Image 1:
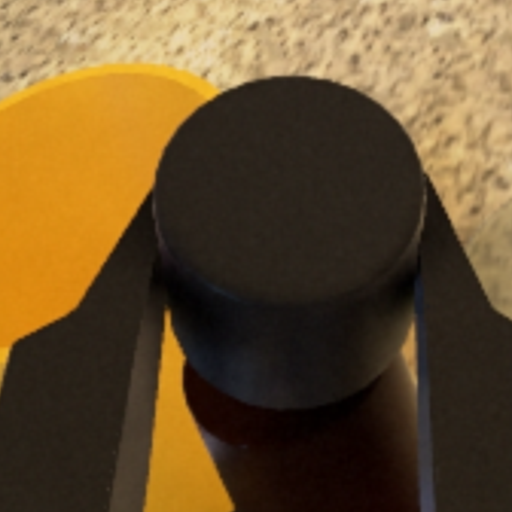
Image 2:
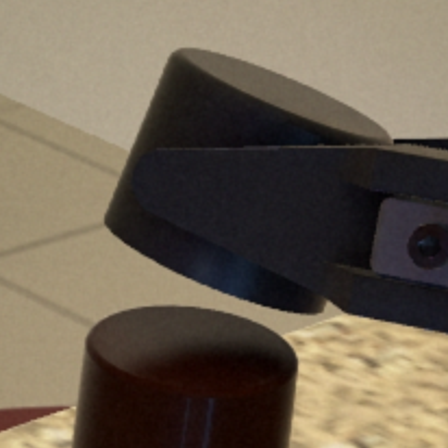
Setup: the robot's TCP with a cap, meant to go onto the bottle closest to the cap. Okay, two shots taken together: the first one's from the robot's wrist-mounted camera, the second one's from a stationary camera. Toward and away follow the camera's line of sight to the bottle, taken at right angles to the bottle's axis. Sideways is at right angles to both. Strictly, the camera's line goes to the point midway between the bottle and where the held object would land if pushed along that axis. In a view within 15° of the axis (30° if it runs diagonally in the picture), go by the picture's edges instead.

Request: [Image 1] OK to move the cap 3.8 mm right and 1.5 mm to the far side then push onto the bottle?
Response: Not yet. That move goes the wrong way. Tilt the cap's upper end 10 degrees left and 15 degrees to the far side, pivoting on its leading end. Shift the cap 3.8 mm left and 1.5 mm to the far side. Then guide it straight on.
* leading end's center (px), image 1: (292, 289)
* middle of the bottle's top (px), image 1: (284, 347)
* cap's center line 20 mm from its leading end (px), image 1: (289, 198)
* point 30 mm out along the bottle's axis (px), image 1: (214, 184)
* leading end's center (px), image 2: (214, 263)
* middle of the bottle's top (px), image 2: (192, 346)
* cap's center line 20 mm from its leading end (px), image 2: (273, 121)
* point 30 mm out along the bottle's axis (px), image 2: (218, 129)
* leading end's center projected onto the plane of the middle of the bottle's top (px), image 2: (205, 336)
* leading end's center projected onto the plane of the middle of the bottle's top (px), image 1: (314, 343)

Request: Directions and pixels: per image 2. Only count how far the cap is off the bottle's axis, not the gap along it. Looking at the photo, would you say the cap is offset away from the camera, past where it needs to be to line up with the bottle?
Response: Yes

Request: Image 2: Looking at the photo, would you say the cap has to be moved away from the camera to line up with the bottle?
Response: No
